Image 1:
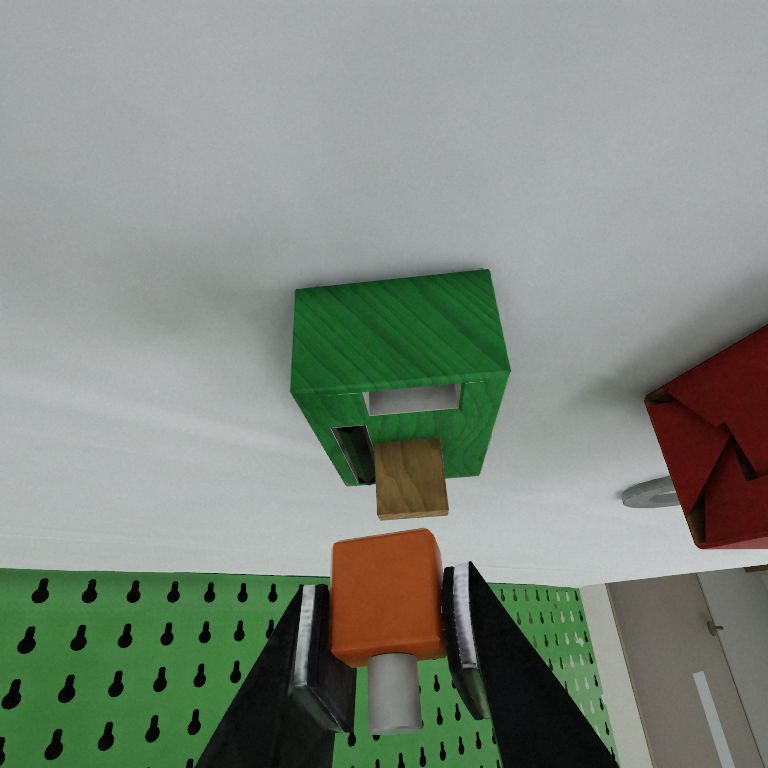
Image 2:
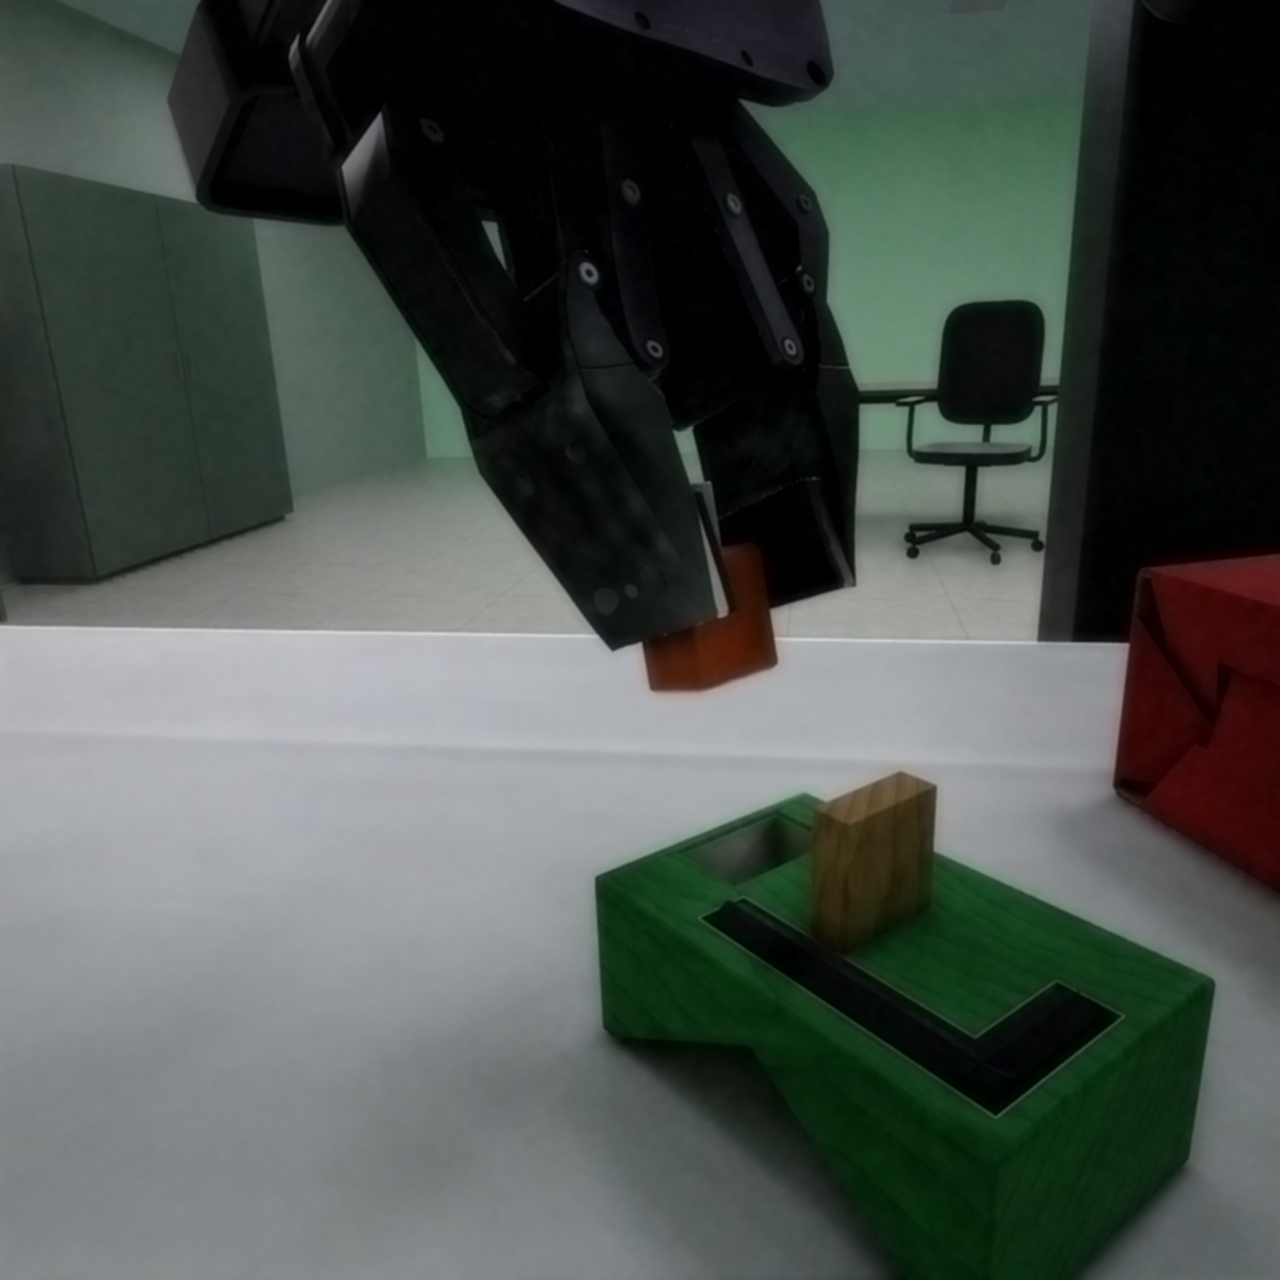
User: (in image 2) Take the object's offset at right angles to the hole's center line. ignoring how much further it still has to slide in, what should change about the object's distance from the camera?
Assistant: make it farther
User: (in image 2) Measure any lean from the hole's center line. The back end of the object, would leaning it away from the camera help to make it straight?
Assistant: No
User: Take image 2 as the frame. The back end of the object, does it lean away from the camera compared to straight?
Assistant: Yes
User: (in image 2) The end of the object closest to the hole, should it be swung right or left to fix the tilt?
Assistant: It should be swung left.
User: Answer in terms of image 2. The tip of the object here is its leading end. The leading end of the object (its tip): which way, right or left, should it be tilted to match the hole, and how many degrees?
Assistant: Left, 9°
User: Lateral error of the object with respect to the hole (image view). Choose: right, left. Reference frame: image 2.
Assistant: Left
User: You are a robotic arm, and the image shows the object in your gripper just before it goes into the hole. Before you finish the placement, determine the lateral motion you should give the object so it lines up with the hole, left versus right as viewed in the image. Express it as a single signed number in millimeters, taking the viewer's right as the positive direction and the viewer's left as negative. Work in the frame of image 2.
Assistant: +7.4 mm
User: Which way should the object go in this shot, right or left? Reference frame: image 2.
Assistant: It should go right.
